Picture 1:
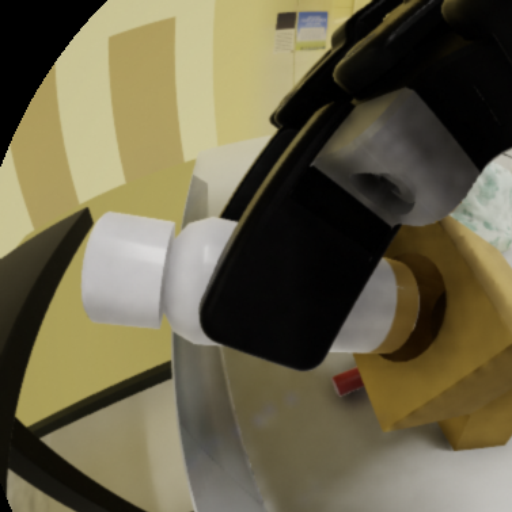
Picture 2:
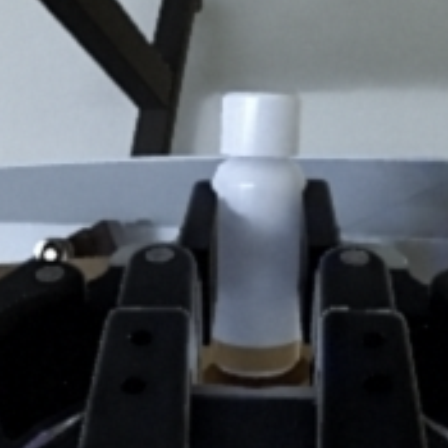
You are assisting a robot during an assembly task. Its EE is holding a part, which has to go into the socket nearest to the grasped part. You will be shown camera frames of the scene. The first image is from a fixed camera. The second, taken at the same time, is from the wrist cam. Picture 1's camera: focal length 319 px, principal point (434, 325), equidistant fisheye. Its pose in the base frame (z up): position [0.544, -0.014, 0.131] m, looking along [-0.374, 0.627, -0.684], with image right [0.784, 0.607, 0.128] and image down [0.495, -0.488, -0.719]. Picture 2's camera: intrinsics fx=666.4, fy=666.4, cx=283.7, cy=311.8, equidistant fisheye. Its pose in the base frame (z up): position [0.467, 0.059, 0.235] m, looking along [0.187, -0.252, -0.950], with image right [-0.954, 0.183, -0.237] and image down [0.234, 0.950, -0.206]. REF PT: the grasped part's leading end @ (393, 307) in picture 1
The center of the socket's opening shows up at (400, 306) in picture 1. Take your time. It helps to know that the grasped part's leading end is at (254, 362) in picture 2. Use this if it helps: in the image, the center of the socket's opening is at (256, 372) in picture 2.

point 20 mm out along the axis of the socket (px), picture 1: (332, 290)
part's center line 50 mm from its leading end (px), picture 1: (162, 275)
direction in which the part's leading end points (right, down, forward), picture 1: [0.69, 0.08, 0.72]
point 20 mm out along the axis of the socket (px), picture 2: (248, 294)
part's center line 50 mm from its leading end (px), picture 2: (260, 152)
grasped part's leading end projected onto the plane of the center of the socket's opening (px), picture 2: (255, 371)
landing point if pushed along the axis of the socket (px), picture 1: (399, 309)
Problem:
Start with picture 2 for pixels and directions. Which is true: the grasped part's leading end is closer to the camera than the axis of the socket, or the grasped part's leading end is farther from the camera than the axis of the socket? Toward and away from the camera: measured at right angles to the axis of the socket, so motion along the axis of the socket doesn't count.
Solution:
farther
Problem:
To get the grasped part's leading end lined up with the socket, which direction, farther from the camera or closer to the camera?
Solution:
closer
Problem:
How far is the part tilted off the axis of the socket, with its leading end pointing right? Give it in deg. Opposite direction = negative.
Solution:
-7
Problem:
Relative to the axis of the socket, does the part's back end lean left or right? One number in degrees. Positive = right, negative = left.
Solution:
7
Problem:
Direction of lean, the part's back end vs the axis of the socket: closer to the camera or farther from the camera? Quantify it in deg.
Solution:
farther, 4 deg
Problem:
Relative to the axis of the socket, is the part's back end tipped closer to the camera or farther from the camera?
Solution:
farther
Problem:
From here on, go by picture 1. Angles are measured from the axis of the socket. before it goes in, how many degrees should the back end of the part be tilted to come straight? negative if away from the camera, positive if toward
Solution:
+7°
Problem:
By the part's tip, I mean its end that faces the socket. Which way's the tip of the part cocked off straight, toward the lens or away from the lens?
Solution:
Toward
